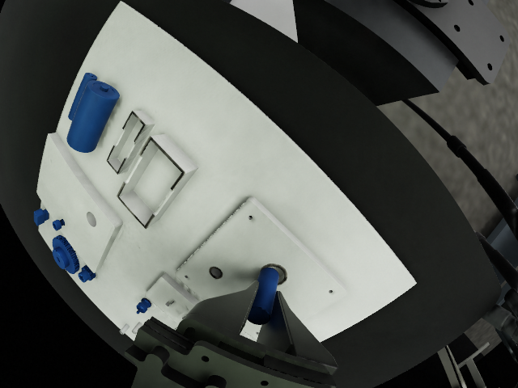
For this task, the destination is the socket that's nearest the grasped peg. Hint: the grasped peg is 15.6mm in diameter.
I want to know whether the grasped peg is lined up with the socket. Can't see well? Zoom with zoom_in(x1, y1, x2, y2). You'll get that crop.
zoom_in(220, 260, 330, 370)
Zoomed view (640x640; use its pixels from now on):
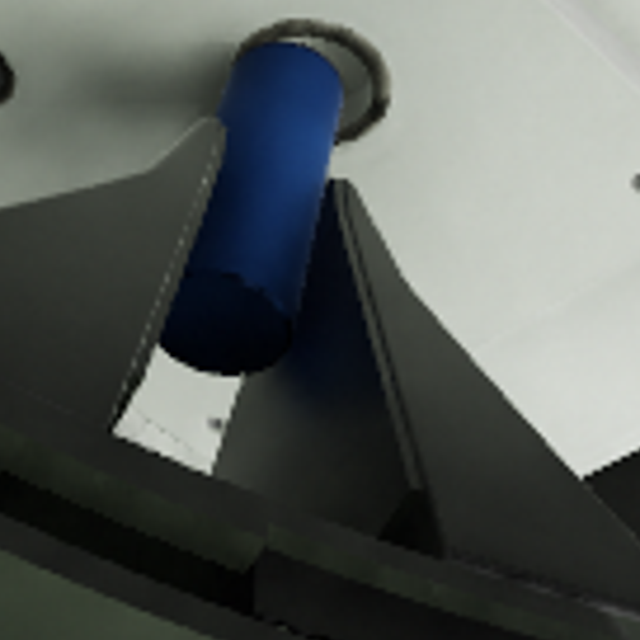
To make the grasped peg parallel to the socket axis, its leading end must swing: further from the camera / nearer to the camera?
Nearer
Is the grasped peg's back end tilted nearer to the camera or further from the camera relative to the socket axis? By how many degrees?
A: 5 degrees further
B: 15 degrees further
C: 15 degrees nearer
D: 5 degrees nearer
D
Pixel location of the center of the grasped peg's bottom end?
(285, 88)
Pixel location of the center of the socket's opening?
(310, 87)
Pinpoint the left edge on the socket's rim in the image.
(248, 72)
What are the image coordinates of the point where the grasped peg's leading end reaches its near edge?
(297, 40)
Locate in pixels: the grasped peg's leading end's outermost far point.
(274, 133)
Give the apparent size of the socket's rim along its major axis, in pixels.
125
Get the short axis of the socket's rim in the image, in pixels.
97
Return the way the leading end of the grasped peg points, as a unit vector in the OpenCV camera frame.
[0.18, -0.21, 0.96]
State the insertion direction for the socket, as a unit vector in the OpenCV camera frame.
[0.20, -0.29, 0.94]
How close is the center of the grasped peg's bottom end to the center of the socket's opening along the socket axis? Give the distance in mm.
1.7 mm
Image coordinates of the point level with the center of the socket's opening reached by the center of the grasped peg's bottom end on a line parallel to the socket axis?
(287, 80)
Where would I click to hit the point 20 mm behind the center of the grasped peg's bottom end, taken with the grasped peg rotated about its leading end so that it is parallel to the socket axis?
(260, 183)
